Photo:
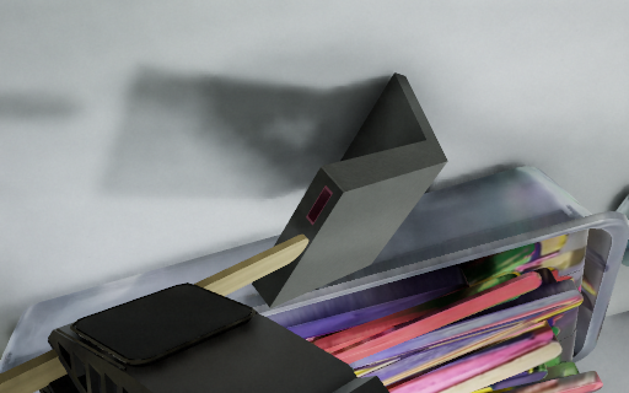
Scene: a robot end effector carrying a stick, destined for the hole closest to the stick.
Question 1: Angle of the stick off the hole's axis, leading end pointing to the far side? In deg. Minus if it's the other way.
+2

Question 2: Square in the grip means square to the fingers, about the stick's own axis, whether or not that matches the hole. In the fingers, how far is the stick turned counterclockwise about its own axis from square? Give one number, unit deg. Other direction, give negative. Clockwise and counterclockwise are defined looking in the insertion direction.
-2

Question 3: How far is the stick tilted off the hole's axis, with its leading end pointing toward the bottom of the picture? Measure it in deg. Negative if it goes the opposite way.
-4

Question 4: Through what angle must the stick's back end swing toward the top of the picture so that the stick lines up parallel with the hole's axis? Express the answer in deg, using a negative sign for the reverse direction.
+4

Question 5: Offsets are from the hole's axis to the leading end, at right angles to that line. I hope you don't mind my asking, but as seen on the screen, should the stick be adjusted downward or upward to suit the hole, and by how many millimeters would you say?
Upward, 8 mm

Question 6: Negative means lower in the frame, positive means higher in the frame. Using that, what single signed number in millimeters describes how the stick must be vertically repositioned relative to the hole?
+8 mm

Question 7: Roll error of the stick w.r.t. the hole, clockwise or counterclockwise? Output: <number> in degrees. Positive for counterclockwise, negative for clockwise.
-1
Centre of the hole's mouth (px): (319, 205)
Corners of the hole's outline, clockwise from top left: (324, 187), (331, 194), (313, 222), (307, 215)
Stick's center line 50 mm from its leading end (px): (137, 325)
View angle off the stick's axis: 45 deg
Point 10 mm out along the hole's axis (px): (291, 214)
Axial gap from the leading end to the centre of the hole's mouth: 8 mm
